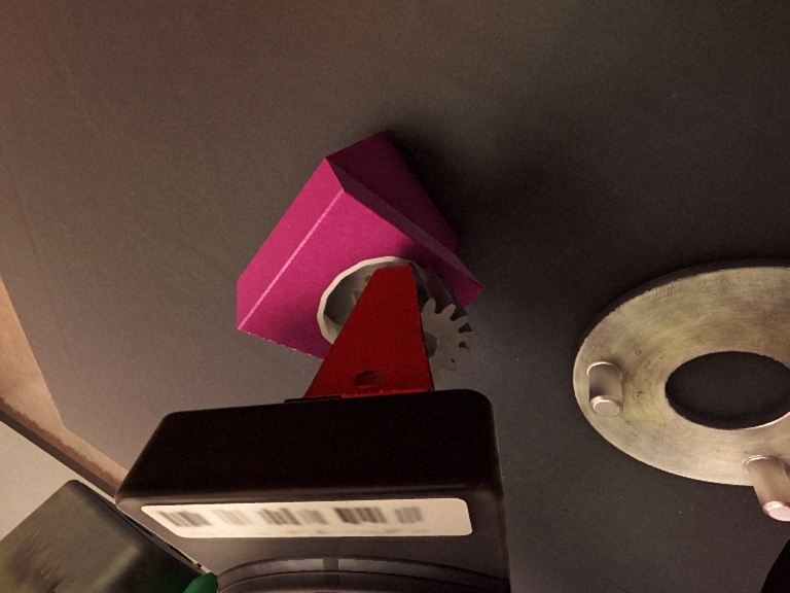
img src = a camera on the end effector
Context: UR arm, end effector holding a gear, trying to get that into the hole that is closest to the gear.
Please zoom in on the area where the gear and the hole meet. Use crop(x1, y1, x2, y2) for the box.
crop(240, 190, 470, 420)
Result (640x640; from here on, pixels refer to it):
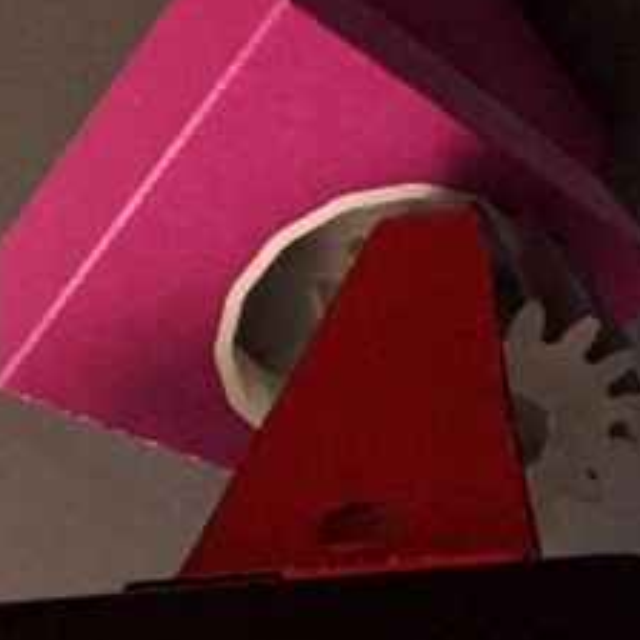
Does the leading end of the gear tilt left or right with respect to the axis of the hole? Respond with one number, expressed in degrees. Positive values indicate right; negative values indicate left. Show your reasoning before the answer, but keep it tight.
Leading end at [442, 327]
10 mm back along its center line: [461, 369]
If it were straight, that would be at [465, 371]
The difference has a component of 3.0 px left
At about 7.24 px/mm, that's 3.0 / 7.24 = 0.4 mm
Its back end leans asin(0.4 / 10) = 2° that way, so its leading end points right
So: 2
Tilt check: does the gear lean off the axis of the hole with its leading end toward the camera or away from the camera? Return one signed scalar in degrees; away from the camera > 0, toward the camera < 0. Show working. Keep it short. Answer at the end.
If it were straight, the gear would be seen about 43° from end-on
It's seen about 39° from end-on
Its back end leans 43 - 39 = 4° toward the camera, so its leading end points away from the camera
So: 4
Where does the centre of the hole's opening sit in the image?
[385, 332]
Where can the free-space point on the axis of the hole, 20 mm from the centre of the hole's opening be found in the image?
[427, 422]
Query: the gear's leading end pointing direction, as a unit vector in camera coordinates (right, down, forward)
[-0.25, -0.54, 0.80]
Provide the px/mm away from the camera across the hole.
5.0
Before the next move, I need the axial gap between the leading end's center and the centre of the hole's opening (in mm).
4.6
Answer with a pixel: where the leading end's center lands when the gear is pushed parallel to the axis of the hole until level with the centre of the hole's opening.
[432, 309]
